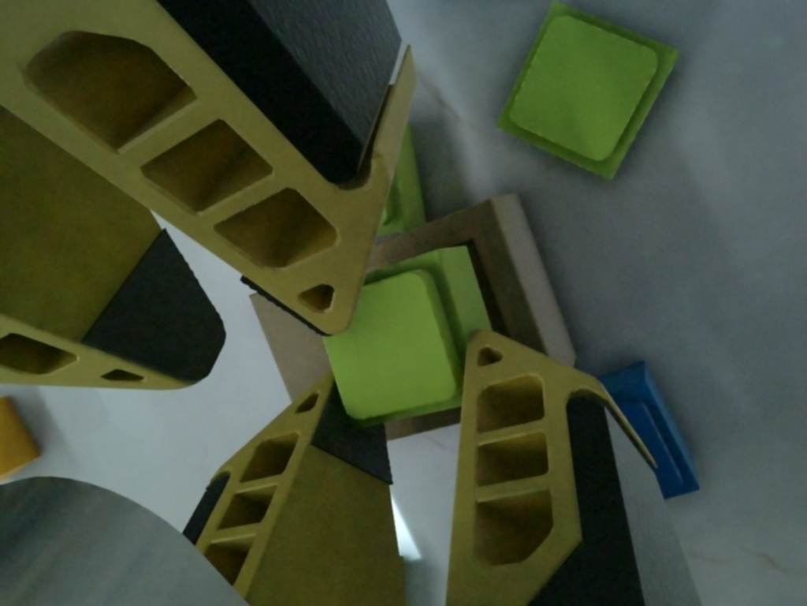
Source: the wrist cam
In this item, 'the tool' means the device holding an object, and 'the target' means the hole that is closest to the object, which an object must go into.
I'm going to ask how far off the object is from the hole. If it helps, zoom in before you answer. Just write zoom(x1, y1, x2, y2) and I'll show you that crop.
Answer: zoom(310, 210, 590, 490)
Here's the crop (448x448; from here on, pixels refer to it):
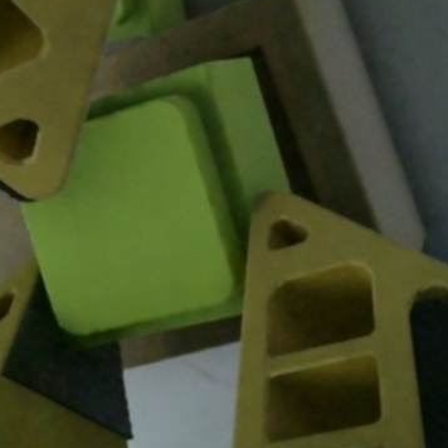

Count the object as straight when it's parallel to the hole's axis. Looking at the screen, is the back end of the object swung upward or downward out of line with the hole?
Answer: upward

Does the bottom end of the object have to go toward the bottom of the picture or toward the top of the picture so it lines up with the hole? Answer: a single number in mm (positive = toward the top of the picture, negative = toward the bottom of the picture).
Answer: 0.0

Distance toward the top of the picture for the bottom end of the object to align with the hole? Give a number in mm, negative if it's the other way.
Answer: 0.0

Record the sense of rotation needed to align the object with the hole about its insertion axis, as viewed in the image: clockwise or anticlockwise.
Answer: anticlockwise

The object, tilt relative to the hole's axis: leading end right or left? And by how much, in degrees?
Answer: Right, 3°

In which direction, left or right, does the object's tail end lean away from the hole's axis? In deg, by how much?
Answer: Left, 3°

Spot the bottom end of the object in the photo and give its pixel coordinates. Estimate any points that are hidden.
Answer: (184, 190)

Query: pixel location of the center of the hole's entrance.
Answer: (203, 175)

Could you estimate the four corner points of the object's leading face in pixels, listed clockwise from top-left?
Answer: (64, 119), (250, 56), (315, 269), (124, 313)

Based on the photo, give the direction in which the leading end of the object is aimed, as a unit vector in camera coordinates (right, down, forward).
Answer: [0.40, -0.13, 0.91]

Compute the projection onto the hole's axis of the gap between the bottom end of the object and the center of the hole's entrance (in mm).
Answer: 10.0 mm

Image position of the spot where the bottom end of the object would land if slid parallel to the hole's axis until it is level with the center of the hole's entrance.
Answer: (204, 175)
